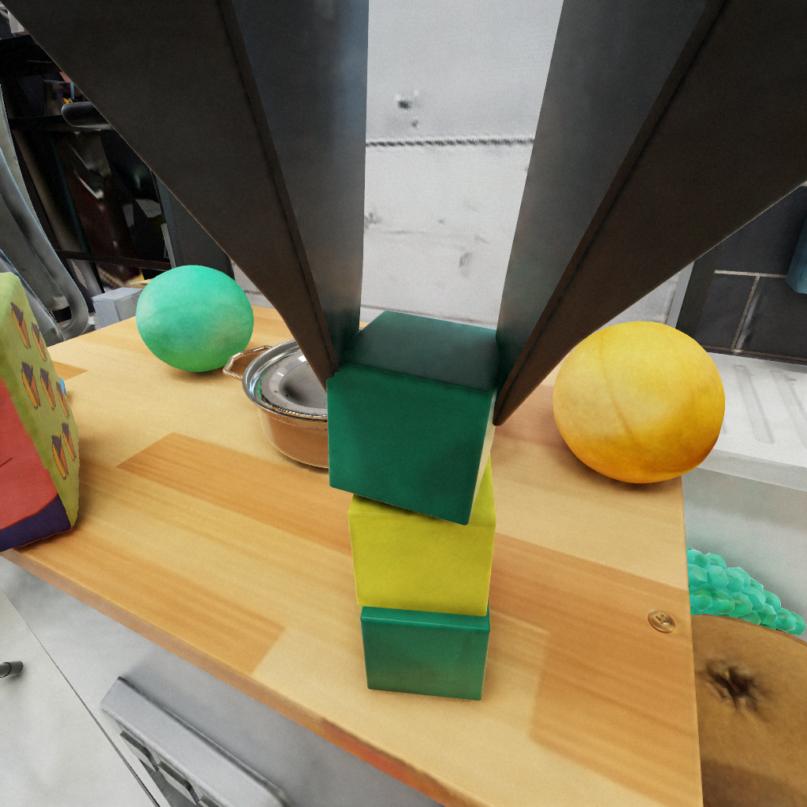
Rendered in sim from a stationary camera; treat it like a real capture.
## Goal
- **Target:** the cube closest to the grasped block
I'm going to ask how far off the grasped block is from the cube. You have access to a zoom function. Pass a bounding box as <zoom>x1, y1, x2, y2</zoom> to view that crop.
<zoom>320, 300, 620, 600</zoom>
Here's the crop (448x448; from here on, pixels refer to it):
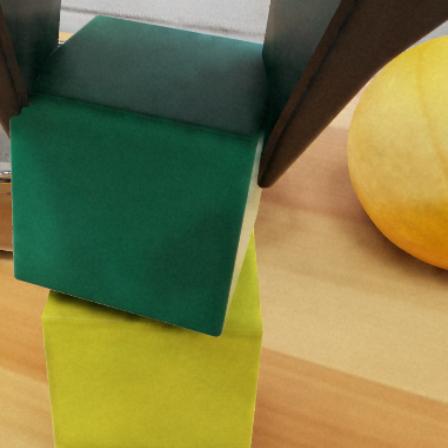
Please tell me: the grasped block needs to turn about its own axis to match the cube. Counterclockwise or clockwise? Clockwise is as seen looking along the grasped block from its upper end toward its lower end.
Counterclockwise
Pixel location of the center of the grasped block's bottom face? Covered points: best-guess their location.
(144, 246)
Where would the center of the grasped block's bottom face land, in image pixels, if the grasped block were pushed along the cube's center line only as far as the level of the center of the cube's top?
(144, 255)
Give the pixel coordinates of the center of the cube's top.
(157, 254)
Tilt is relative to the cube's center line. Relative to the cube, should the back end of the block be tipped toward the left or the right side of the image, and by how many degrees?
Toward the left side, 5.1 degrees
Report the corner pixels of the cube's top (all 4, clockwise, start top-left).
(76, 195), (252, 202), (264, 332), (38, 318)
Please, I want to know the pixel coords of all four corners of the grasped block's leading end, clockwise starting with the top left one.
(88, 176), (256, 216), (220, 341), (11, 280)
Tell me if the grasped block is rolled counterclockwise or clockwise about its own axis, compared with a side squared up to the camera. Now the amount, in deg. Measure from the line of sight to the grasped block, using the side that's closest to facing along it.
13.7° clockwise
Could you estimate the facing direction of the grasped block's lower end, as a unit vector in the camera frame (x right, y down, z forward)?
[-0.06, 0.86, 0.51]
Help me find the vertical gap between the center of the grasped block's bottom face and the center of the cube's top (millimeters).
1.7
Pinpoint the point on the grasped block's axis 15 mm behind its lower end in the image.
(153, 159)
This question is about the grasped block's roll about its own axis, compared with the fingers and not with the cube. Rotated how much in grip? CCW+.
-13.2°
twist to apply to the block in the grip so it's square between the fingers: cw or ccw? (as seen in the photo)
ccw
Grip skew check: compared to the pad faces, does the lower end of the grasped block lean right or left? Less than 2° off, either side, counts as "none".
none
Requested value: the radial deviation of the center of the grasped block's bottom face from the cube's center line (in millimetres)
1.9
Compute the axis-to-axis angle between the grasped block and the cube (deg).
5.1
